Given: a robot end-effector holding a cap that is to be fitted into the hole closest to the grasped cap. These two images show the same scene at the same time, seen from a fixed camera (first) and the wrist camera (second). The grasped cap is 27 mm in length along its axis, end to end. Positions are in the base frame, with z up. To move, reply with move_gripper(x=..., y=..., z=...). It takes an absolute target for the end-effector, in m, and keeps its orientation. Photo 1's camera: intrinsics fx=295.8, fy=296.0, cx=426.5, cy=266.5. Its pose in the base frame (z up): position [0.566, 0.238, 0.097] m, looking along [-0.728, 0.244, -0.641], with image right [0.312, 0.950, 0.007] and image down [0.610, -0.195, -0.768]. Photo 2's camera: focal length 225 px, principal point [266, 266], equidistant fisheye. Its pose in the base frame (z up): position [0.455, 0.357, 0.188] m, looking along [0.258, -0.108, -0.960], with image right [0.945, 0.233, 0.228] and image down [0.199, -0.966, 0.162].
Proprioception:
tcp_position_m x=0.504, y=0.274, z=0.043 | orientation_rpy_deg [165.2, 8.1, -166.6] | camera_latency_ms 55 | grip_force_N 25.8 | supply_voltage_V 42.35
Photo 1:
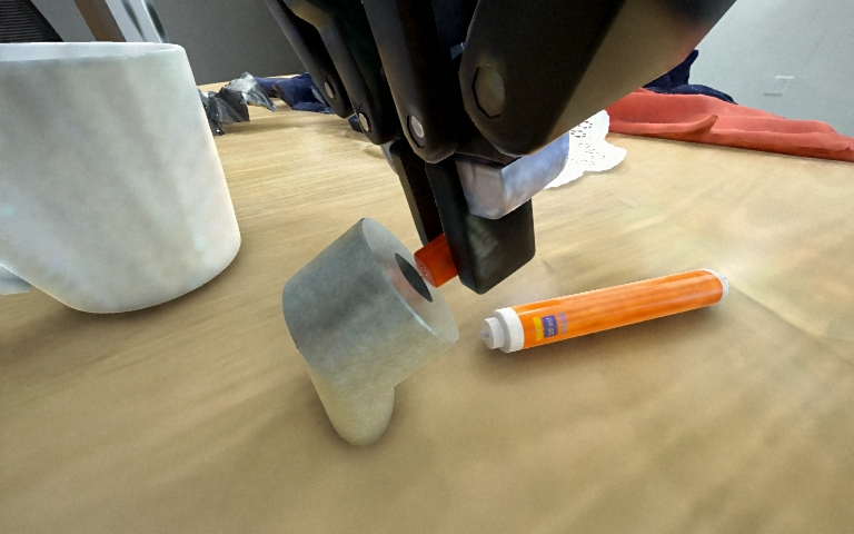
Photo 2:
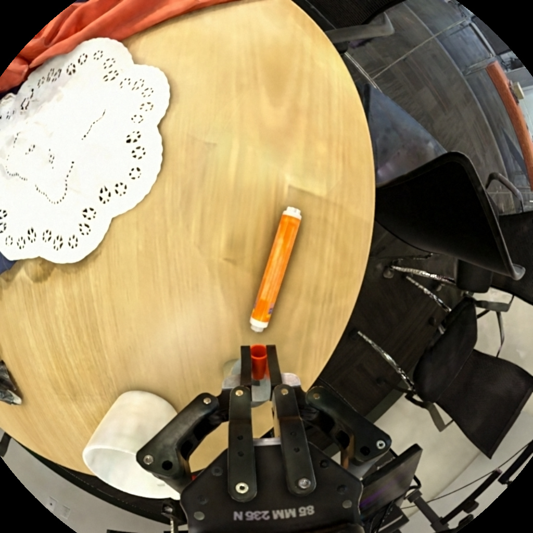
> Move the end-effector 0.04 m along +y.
move_gripper(x=0.504, y=0.314, z=0.043)

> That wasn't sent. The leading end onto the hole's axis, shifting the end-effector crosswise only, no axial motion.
move_gripper(x=0.504, y=0.274, z=0.043)
